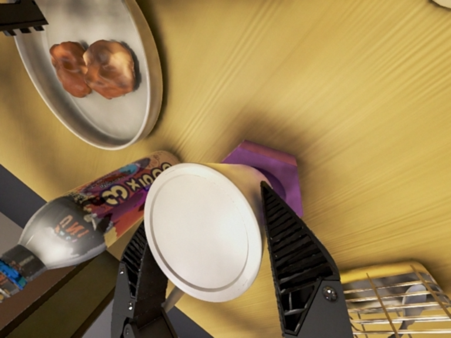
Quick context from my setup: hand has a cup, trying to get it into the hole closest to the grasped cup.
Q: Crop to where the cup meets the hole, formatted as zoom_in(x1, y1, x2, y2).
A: zoom_in(170, 138, 370, 338)
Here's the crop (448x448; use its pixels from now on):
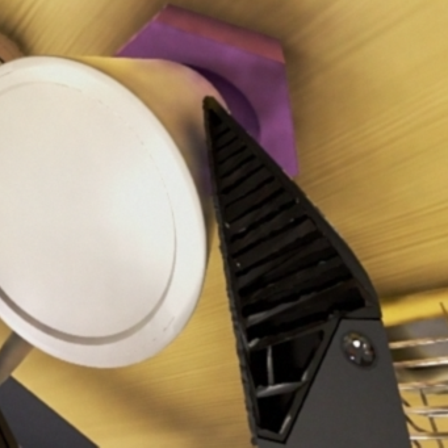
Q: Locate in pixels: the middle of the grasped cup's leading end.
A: x=158, y=132
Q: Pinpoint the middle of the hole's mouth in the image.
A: x=182, y=129
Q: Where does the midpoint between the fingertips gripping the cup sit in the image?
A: x=84, y=81
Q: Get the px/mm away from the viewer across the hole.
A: 1.5
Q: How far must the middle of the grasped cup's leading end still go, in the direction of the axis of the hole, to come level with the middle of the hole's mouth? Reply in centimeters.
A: 1.33 cm
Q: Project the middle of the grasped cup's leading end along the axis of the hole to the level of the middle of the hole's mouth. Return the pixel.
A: x=164, y=119
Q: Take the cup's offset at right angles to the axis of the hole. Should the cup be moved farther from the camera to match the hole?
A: Yes
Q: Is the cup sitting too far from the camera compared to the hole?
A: No
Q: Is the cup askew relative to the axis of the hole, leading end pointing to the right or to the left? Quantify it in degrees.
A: 11 deg right
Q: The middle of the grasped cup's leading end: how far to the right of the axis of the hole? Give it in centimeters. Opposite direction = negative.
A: -1.13
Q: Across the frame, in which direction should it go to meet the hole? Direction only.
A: right
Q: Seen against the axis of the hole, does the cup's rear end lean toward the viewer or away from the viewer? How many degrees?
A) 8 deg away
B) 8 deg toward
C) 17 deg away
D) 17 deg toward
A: D
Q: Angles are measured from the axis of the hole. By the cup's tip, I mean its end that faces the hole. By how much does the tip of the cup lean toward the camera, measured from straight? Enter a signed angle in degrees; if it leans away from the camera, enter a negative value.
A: -17°
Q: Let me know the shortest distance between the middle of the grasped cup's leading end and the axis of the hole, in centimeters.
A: 1.15
